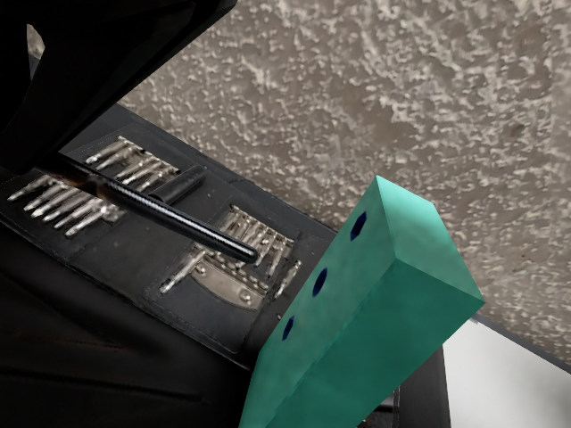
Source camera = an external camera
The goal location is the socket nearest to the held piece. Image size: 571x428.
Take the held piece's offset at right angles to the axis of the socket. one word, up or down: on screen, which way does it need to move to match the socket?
up
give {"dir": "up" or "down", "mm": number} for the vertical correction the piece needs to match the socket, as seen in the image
{"dir": "up", "mm": 1.8}
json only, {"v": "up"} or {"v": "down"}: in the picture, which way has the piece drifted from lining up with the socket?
{"v": "down"}
